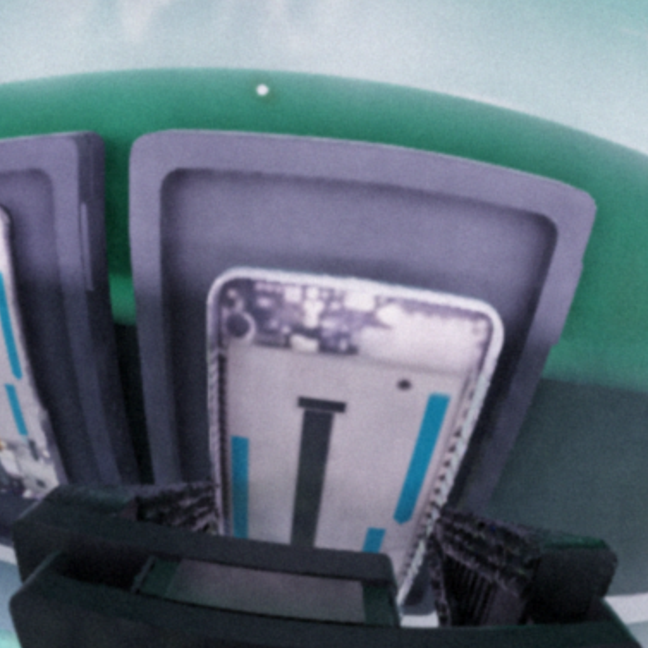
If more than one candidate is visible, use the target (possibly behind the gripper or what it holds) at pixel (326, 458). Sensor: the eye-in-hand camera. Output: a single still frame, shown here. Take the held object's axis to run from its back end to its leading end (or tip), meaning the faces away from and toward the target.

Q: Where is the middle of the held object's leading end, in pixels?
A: (325, 505)
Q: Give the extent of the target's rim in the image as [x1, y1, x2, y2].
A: [156, 164, 564, 607]
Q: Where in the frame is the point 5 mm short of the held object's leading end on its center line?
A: (324, 516)
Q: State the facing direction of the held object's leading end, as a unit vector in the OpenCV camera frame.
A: [0.04, -0.53, 0.85]
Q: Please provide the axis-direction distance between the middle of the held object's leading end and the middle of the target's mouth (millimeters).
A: 39 mm
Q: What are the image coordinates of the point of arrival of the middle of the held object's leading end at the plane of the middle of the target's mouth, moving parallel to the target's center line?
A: (330, 436)
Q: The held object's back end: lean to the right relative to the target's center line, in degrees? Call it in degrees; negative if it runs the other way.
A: -1
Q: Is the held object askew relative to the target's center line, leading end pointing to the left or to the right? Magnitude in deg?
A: Right, 1°
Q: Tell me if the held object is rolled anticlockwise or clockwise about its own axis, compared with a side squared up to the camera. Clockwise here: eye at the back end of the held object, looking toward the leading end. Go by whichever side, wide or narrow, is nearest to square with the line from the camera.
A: Clockwise
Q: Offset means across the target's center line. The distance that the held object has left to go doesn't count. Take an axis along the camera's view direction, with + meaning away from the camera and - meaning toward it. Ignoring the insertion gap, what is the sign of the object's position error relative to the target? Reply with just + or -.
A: -
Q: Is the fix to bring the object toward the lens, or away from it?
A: Away from the lens, 12 mm.
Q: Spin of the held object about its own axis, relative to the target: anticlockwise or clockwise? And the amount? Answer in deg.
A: Clockwise, 1°
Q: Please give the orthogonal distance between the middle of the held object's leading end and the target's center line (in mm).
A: 13 mm
